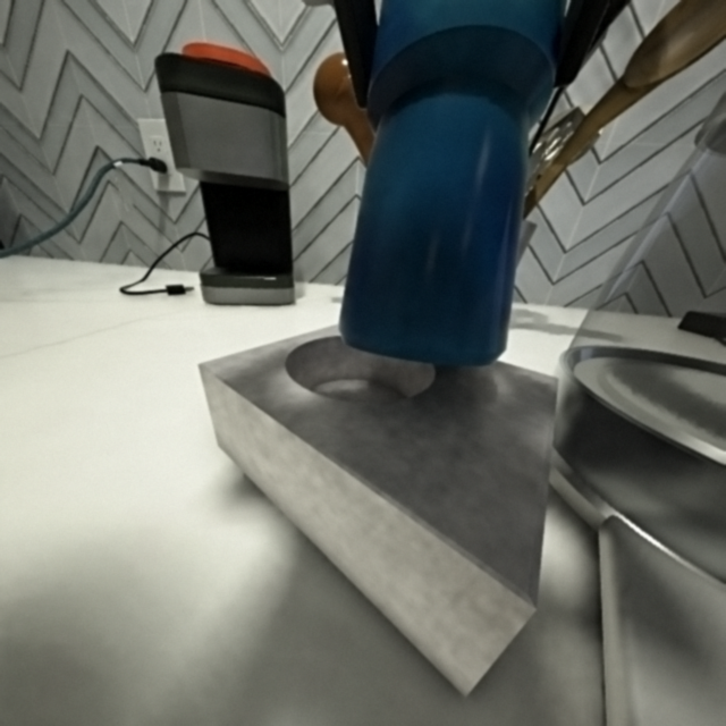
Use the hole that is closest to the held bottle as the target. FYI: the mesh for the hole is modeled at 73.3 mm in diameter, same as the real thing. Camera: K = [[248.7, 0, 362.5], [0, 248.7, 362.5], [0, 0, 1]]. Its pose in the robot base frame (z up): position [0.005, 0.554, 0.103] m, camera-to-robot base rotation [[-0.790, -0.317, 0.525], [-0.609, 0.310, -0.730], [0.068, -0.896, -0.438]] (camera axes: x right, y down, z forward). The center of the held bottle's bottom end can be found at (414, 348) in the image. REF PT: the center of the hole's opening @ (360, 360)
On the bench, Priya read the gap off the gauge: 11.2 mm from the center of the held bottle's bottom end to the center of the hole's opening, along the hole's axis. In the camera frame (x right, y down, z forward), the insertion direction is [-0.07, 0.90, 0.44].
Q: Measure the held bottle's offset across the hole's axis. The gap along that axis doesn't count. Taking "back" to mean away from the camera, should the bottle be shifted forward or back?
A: back
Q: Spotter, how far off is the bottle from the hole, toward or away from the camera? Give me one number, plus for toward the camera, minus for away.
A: +3.5 mm
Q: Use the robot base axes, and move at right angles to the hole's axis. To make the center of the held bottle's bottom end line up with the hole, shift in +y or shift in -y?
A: +y
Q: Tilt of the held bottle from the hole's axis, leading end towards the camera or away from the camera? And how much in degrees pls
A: towards, 14°
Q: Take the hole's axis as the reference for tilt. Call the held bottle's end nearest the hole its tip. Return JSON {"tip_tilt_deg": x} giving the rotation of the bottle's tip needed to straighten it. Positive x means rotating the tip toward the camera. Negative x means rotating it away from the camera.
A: {"tip_tilt_deg": -14}
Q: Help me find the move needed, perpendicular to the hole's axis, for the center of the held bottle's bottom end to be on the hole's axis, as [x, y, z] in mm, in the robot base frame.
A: [23.5, 9.5, 0.0]
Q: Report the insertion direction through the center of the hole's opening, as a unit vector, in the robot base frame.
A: [0.00, 0.00, -1.00]
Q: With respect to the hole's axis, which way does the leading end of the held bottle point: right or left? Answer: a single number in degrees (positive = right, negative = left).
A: 0
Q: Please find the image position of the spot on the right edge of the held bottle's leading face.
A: (491, 357)
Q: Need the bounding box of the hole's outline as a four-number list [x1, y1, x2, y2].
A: [285, 335, 435, 402]
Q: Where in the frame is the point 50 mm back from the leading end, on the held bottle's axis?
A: (432, 230)
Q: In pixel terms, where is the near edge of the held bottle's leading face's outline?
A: (424, 363)
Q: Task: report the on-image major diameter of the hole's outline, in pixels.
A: 150 px
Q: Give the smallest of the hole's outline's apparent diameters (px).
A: 66 px
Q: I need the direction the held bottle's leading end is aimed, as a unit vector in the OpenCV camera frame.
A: [-0.11, 0.97, 0.22]
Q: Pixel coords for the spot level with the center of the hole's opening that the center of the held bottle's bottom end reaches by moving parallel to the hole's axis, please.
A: (411, 369)
